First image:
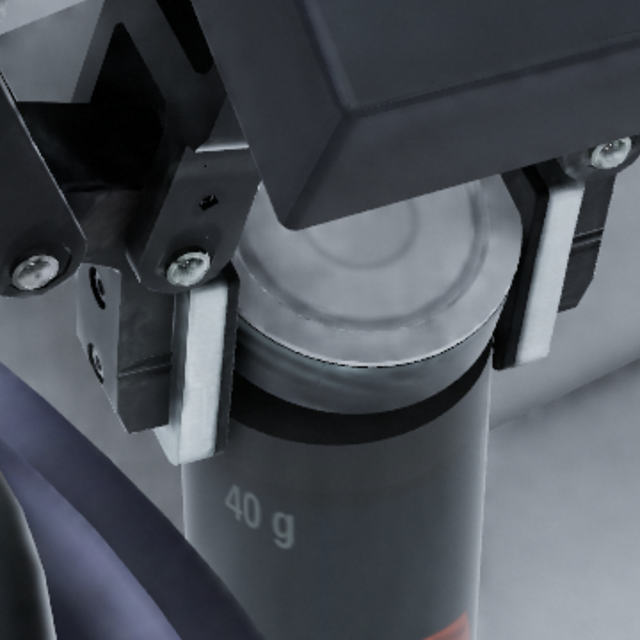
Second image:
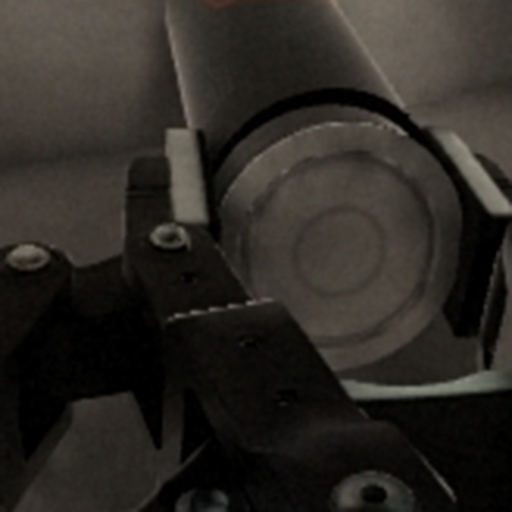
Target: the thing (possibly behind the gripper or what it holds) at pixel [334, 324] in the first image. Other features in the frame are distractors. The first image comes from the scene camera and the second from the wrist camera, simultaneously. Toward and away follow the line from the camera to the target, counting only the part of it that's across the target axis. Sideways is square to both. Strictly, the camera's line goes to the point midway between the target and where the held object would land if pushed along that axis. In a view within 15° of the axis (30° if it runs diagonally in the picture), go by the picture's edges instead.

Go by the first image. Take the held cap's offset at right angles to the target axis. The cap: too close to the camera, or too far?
Too far

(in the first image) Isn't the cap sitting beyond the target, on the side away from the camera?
Yes

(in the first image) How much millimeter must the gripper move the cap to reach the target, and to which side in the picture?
1.1 mm to the left

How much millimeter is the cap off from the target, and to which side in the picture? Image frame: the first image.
1.1 mm to the right

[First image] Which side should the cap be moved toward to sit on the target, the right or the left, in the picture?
left

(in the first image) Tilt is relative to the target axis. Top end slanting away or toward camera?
toward

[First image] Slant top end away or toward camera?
away

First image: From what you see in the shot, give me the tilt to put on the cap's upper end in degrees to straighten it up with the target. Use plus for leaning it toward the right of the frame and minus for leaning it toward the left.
-8°

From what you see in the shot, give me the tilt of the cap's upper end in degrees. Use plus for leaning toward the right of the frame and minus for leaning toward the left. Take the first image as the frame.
8°

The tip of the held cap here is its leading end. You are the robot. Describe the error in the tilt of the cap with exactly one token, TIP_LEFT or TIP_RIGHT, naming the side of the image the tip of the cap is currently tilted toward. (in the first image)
TIP_LEFT
